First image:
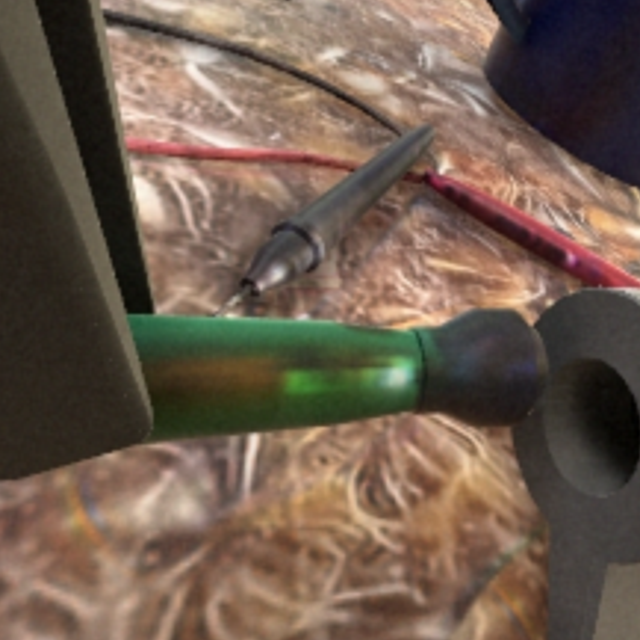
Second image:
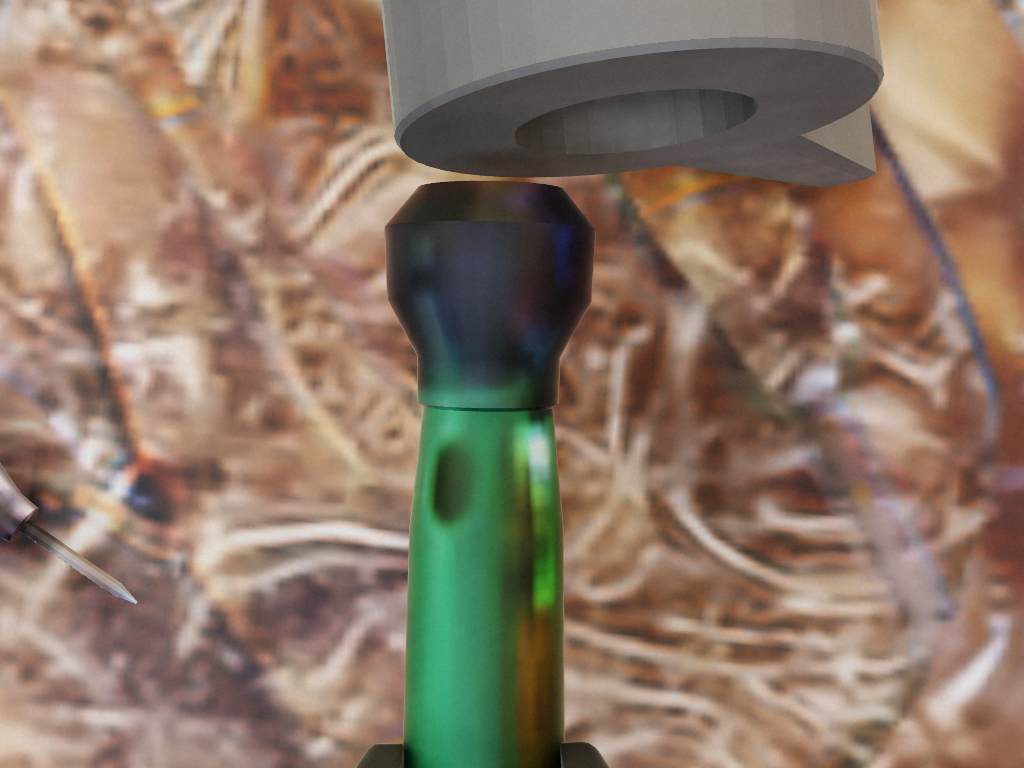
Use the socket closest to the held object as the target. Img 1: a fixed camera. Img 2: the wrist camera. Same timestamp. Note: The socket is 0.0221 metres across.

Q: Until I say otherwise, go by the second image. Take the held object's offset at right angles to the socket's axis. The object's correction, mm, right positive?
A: 14 mm
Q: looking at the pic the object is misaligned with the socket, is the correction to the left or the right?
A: to the right
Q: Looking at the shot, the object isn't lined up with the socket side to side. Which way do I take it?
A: Right
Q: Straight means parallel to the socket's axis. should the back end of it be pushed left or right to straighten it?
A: right
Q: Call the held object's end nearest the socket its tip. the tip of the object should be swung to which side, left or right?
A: left
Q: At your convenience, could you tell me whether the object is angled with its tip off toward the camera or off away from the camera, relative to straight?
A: Toward
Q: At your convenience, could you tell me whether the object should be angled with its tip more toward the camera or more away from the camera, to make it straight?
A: Away
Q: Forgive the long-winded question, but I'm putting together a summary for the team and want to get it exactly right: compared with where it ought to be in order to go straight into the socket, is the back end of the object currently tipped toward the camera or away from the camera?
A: Away
